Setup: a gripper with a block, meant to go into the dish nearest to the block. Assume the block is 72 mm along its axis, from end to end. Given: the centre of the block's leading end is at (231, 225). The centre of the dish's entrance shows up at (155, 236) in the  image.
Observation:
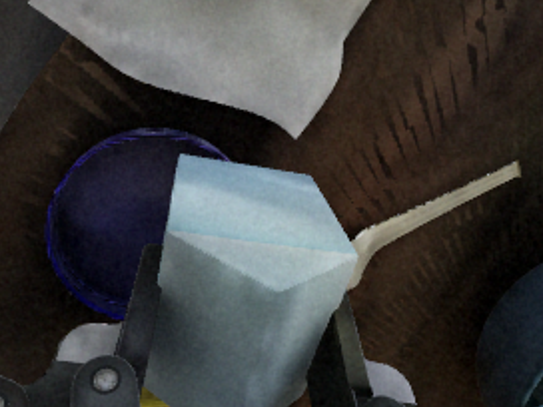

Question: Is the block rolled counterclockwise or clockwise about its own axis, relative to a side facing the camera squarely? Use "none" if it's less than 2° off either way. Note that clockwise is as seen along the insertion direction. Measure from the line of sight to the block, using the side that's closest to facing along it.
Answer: clockwise

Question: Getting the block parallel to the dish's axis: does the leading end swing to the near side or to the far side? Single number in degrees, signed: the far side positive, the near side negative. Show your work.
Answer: If it were straight, the block would be seen about 26° from end-on
It's seen about 30° from end-on
Its rear end leans 30 - 26 = 4° to the far side, so its leading end points to the near side
Final answer: 4

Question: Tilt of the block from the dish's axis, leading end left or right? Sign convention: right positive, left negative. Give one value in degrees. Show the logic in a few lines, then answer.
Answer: Leading end at (231, 225)
50 mm back along its center line: (246, 316)
If it were straight, that would be at (258, 302)
The difference has a component of 13.4 px left
At about 3.67 px/mm, that's 13.4 / 3.67 = 3.7 mm
Its rear end leans asin(3.7 / 50) = 4° that way, so its leading end points right
Final answer: 4

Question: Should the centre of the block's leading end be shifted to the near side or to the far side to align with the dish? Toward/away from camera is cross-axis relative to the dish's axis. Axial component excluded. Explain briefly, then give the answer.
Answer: Leading end at (231, 225), dish at (155, 236)
Gap along the axis ≈ 29.9 mm
Pushed straight in, it lands at (221, 196)
Its miss has a component of 30.0 px to the near side
Scale that way ≈ 2.09 px/mm
Offset = 30.0 / 2.09 = 14.4 mm
Final answer: far side
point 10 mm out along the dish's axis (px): (154, 247)
